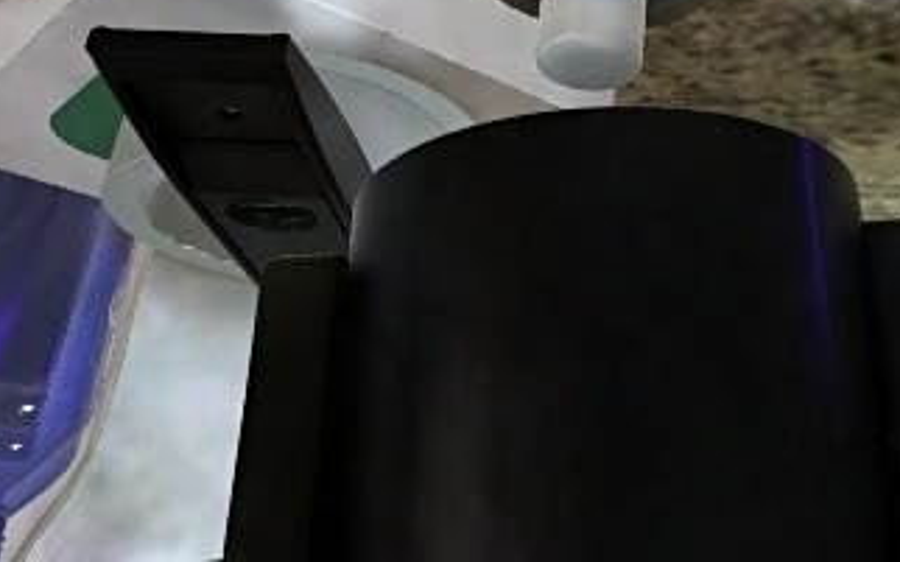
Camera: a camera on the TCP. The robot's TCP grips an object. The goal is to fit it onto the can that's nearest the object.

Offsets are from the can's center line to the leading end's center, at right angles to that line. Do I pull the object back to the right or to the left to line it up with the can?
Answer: left
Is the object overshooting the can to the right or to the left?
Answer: right
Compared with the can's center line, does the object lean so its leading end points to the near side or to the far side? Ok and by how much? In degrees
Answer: 0°
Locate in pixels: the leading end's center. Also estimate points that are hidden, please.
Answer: (609, 217)
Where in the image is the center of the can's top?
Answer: (587, 70)
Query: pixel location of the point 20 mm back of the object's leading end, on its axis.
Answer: (614, 414)
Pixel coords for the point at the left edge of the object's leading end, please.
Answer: (355, 221)
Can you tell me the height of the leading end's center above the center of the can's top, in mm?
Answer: 17 mm
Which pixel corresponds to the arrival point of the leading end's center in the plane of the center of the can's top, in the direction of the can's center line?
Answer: (620, 71)
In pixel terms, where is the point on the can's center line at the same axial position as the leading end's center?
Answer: (573, 215)
